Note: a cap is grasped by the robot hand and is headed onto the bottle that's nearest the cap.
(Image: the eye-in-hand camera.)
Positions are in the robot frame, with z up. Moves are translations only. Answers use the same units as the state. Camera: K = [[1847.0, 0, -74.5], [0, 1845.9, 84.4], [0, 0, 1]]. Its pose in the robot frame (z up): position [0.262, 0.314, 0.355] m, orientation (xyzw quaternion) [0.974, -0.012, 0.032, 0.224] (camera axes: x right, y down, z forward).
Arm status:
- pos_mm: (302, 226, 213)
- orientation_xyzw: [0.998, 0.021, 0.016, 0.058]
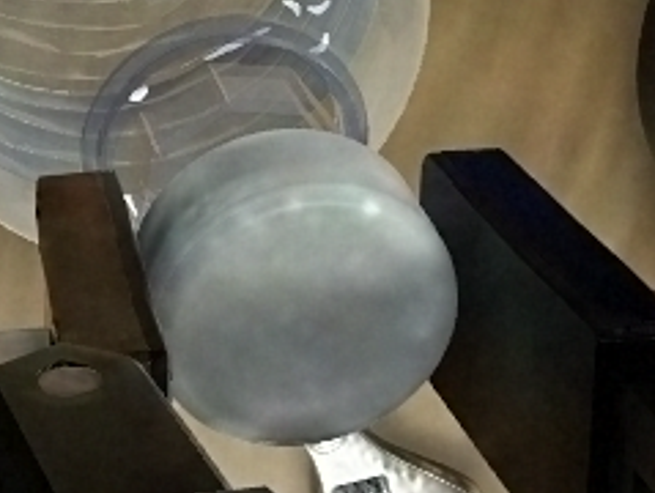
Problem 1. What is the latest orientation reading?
[0.998, 0.021, 0.016, 0.058]
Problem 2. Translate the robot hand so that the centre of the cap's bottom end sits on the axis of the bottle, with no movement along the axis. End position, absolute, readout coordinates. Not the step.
(303, 224, 213)
